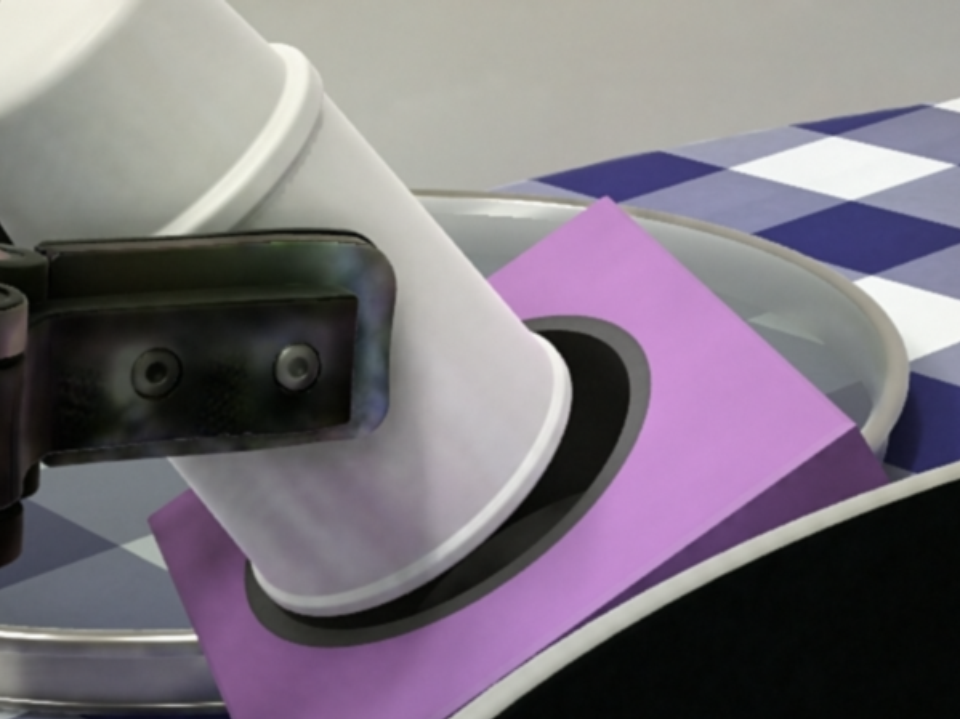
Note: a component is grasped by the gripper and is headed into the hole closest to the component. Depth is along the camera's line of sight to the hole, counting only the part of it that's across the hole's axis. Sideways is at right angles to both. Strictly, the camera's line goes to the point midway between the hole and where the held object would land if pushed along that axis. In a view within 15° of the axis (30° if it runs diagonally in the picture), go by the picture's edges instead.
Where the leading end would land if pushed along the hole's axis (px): (425, 490)

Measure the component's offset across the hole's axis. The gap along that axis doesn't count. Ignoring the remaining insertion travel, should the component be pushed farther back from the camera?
Yes.

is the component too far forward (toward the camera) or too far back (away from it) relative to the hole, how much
too far forward, 1 mm
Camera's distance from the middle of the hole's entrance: 30.9 cm
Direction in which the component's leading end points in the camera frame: [0.52, 0.68, 0.51]
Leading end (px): (412, 473)
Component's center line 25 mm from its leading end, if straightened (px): (298, 315)
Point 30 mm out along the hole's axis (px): (306, 284)

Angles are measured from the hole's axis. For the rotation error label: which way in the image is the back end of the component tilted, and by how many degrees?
Left, 3°
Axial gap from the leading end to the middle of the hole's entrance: 3 mm
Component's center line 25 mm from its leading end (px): (288, 323)
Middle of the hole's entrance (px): (442, 473)

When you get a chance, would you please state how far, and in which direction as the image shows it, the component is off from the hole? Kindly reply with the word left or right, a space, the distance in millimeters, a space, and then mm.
left 3 mm

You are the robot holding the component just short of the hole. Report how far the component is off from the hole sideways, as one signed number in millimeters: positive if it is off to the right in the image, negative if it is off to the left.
-3 mm
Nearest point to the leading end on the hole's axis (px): (430, 456)
